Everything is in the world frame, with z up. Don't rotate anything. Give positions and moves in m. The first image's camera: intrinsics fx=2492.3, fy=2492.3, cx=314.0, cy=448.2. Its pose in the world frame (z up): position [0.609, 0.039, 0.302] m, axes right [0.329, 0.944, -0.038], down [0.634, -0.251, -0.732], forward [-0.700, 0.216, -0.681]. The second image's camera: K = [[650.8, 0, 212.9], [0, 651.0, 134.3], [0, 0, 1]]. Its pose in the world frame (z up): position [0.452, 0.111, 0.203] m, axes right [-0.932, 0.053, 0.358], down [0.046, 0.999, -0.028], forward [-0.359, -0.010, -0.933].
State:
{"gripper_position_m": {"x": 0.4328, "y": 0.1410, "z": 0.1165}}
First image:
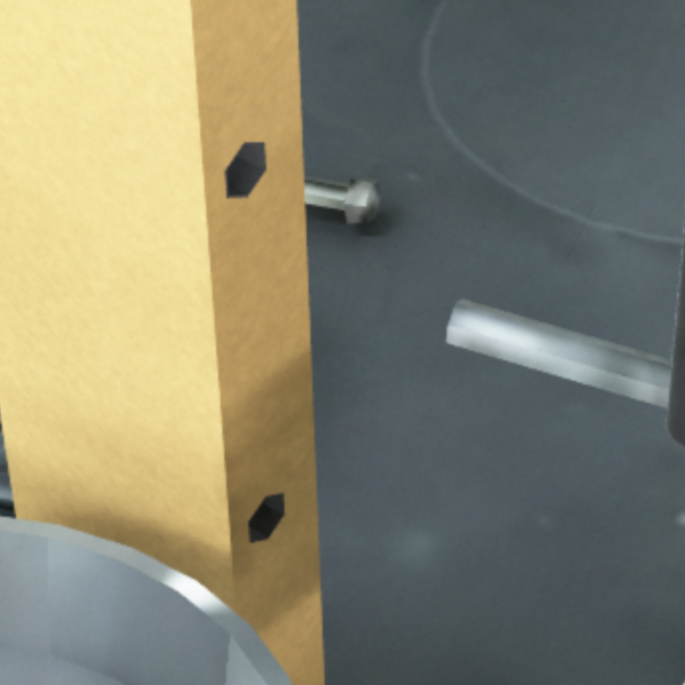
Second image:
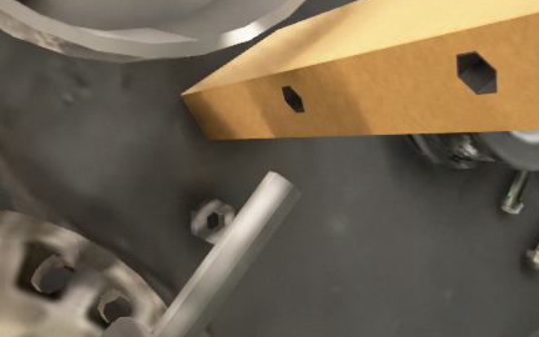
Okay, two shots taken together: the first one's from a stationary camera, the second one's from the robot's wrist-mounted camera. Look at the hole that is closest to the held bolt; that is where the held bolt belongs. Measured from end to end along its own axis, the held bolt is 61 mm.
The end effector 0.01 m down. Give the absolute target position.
{"x": 0.4328, "y": 0.1410, "z": 0.1065}
